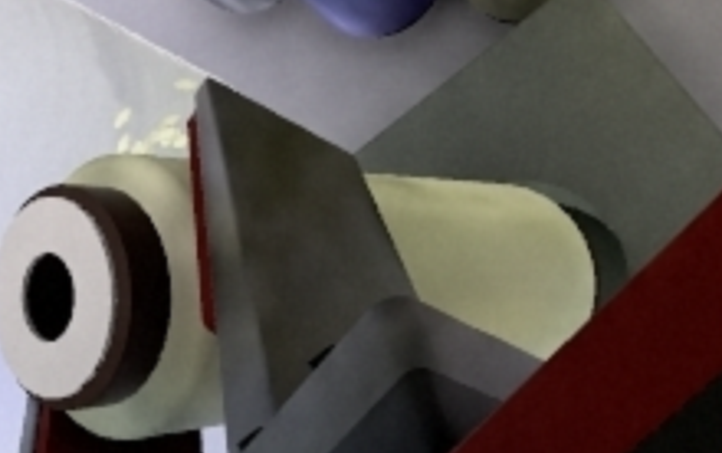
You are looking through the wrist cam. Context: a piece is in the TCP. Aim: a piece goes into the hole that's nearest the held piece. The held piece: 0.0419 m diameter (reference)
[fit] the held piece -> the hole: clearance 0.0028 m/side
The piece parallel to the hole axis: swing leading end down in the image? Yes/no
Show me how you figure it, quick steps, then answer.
Leading end at [514, 282]
50 mm back along its center line: [383, 287]
If it were straight, that would be at [462, 264]
The difference has a component of 19.5 px down in the image
At about 5.77 px/mm, that's 19.5 / 5.77 = 3.4 mm
Its back end leans asin(3.4 / 50) = 4° that way, so its leading end points up in the image
So: Yes
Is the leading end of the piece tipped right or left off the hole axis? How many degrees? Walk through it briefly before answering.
Leading end at [514, 282]
50 mm back along its center line: [383, 287]
If it were straight, that would be at [462, 264]
The difference has a component of 82.4 px left
At about 5.61 px/mm, that's 82.4 / 5.61 = 14.7 mm
Its back end leans asin(14.7 / 50) = 17° that way, so its leading end points right
So: Right, 17°
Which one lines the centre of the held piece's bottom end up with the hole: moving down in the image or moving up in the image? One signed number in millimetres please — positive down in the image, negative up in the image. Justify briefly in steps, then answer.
Leading end at [514, 282], hole at [520, 283]
Gap along the axis ≈ 9.9 mm
Pushed straight in, it lands at [521, 285]
Its miss has a component of 2.0 px down in the image
Scale that way ≈ 4.36 px/mm
Offset = 2.0 / 4.36 = 0.5 mm
So: -0.5
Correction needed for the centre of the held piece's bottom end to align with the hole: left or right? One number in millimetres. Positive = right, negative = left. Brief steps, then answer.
Leading end at [514, 282], hole at [520, 283]
Gap along the axis ≈ 9.9 mm
Pushed straight in, it lands at [521, 285]
Its miss has a component of 1.6 px right
Scale that way ≈ 4.41 px/mm
Offset = 1.6 / 4.41 = 0.4 mm
So: -0.4
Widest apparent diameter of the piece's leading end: 178 px
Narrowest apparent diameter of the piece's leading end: 161 px
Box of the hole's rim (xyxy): [419, 181, 629, 388]
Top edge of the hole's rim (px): [517, 180]
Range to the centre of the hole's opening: 21.6 cm
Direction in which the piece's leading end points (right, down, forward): [0.63, 0.03, 0.77]
